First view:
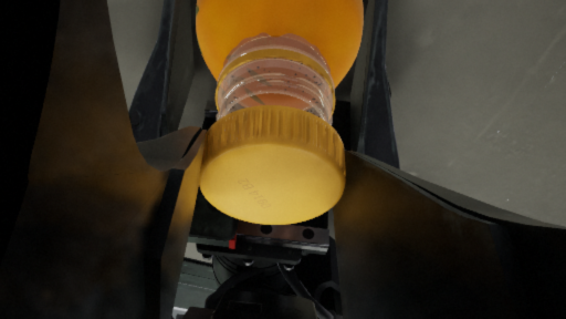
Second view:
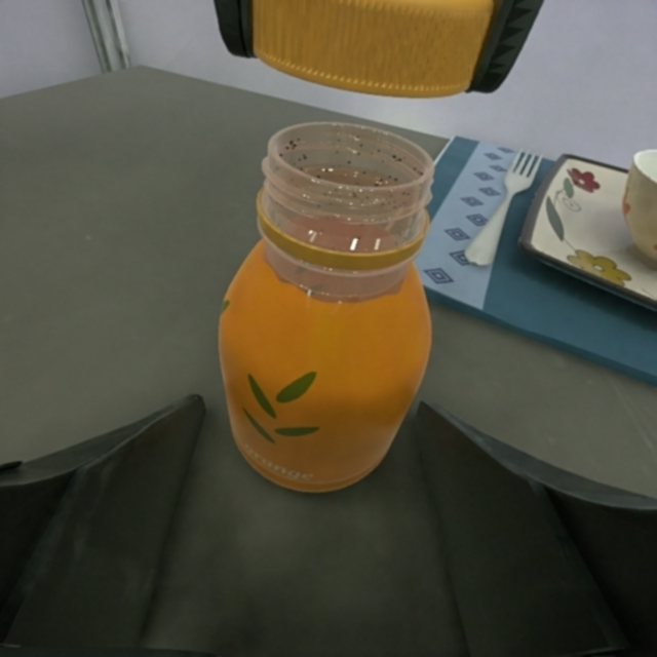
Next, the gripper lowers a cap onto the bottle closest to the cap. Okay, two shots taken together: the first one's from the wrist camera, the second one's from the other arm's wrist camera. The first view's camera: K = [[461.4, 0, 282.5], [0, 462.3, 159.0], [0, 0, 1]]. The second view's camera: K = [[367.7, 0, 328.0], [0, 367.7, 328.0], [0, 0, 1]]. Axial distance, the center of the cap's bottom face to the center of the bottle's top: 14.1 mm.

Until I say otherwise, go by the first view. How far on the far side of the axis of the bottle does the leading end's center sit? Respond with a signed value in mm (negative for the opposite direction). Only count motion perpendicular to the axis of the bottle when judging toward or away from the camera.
-5.2
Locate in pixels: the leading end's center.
(273, 154)
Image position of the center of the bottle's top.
(273, 130)
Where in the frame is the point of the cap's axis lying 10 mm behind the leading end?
(271, 183)
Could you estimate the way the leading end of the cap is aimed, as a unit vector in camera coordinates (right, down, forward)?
[0.02, -0.79, 0.62]
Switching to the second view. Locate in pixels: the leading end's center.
(362, 63)
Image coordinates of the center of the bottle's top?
(352, 151)
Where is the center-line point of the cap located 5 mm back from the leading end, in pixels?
(368, 29)
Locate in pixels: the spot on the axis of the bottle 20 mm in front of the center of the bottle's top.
(370, 27)
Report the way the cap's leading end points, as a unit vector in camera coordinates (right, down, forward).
[-0.12, 0.68, 0.73]
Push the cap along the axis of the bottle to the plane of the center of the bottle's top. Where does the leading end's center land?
(351, 141)
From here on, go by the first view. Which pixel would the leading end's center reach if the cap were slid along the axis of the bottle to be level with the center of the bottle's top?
(274, 119)
